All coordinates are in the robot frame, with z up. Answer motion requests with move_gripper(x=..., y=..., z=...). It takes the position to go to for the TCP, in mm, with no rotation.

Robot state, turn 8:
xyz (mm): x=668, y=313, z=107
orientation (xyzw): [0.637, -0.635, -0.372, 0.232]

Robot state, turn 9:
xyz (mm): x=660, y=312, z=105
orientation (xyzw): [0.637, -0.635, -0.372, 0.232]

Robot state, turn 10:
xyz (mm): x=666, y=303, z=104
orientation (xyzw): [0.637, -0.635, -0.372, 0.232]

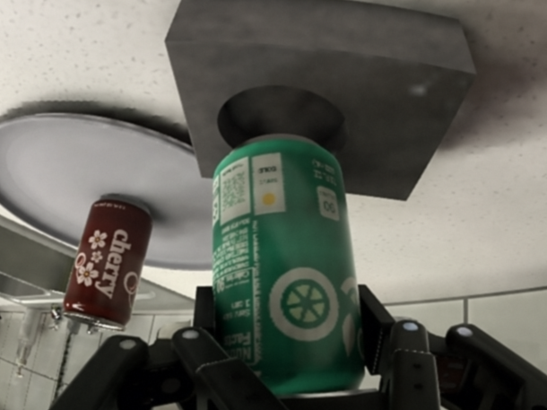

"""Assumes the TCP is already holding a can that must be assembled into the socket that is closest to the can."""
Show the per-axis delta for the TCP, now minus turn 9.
x=6, y=-9, z=-1
